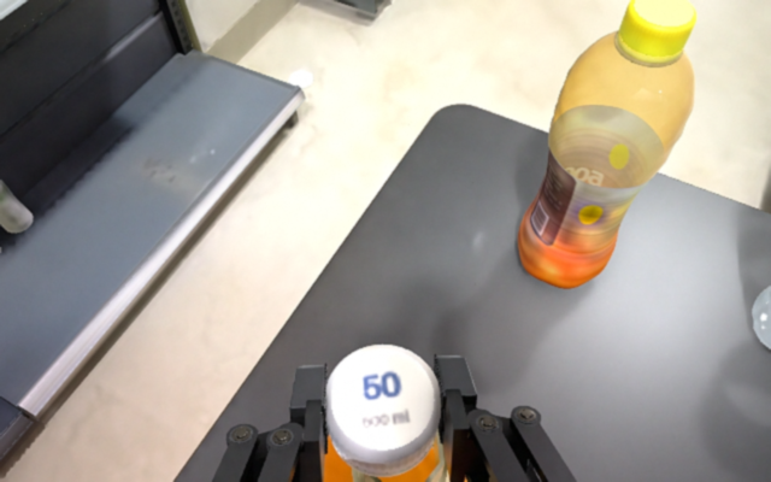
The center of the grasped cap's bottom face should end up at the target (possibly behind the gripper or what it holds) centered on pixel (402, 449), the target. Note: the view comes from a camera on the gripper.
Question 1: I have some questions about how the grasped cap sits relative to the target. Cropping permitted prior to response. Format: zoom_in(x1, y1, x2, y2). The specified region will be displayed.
zoom_in(300, 282, 500, 482)
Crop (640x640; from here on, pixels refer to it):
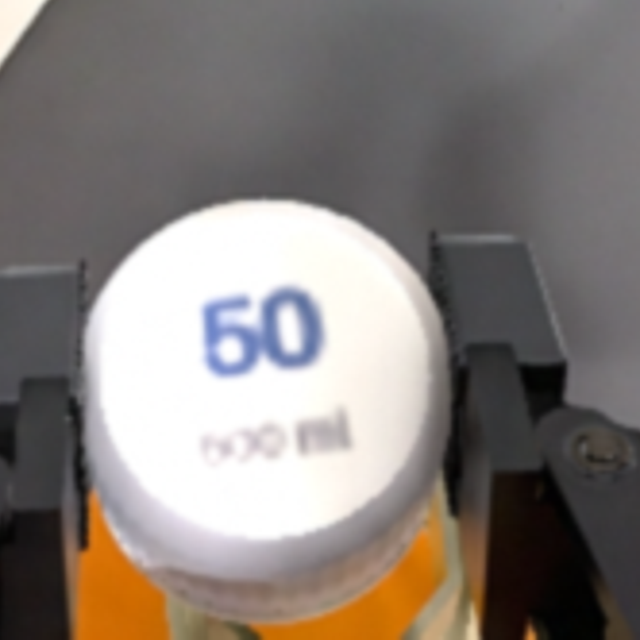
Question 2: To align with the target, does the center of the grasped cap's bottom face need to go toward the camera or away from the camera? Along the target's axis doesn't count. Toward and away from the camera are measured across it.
Toward
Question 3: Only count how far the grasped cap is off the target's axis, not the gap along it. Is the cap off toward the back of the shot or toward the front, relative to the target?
Toward the back
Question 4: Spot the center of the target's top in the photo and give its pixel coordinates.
[328, 536]
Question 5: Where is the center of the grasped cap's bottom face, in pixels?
[265, 441]
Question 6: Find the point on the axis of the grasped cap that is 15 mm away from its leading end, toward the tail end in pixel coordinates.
[264, 389]
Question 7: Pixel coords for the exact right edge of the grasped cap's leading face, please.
[440, 436]
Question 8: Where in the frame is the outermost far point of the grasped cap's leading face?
[262, 273]
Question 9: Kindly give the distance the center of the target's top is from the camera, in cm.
19.5 cm
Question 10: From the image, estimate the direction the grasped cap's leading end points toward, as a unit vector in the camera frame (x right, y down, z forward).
[0.00, 0.54, 0.84]
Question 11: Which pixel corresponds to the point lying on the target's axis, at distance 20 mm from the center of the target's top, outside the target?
[329, 476]
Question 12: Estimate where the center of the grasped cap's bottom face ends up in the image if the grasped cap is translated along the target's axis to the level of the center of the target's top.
[268, 477]
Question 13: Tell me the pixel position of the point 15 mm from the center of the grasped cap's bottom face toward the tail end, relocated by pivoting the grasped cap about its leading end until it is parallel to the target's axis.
[261, 387]
